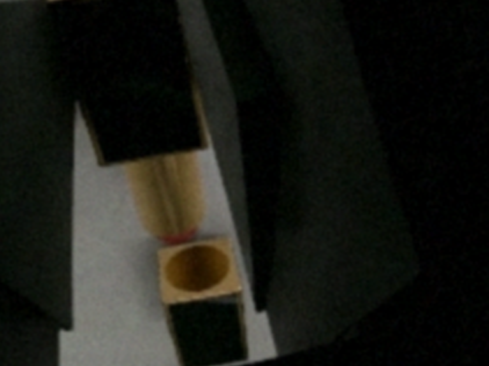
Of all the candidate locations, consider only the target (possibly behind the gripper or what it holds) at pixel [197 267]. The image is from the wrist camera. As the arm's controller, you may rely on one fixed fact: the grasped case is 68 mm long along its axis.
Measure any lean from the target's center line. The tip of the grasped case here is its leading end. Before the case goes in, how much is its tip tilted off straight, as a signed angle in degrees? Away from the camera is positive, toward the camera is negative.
+6°
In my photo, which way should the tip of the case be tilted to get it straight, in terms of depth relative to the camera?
Toward the camera
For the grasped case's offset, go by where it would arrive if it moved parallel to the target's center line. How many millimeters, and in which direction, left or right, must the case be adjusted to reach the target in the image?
3.4 mm, right
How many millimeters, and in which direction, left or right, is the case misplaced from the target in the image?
3.4 mm, left
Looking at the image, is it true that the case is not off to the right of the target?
Yes
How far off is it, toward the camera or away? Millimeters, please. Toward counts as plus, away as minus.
+6.4 mm
